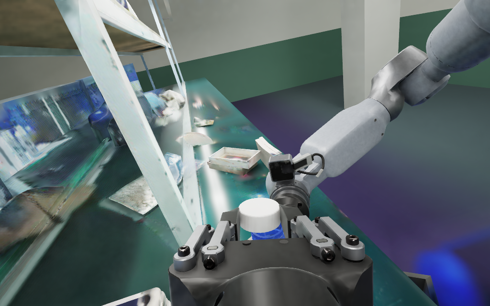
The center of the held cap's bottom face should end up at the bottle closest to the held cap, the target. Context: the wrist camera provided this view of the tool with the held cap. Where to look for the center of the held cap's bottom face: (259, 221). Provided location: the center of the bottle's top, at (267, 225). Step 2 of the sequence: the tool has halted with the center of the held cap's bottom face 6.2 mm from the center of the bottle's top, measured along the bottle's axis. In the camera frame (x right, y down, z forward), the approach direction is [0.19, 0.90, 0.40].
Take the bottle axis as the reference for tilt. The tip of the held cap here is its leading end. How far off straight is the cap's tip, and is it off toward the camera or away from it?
9°, toward the camera
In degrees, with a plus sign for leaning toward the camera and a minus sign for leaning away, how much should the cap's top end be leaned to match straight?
+9°
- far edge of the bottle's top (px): (265, 215)
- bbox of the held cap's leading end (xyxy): [239, 211, 280, 233]
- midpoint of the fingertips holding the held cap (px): (258, 208)
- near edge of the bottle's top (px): (270, 237)
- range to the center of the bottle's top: 23.7 cm
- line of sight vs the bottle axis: 50°
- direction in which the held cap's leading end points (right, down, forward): [0.07, 0.97, 0.24]
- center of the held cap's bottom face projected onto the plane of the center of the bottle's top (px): (261, 227)
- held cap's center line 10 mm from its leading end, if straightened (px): (257, 212)
